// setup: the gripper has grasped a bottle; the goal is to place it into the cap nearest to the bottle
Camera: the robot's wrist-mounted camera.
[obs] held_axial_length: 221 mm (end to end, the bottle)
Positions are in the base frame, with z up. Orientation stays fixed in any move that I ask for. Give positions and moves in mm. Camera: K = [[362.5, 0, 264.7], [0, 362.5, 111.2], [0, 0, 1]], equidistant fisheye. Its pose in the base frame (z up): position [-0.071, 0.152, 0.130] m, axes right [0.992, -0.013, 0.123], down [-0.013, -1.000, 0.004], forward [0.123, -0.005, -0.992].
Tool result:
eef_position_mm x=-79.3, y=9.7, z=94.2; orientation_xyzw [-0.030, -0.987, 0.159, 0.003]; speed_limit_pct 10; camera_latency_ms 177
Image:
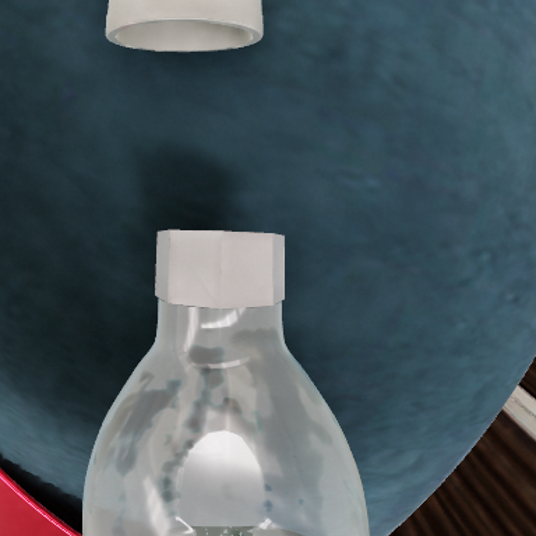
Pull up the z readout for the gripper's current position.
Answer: 94.2
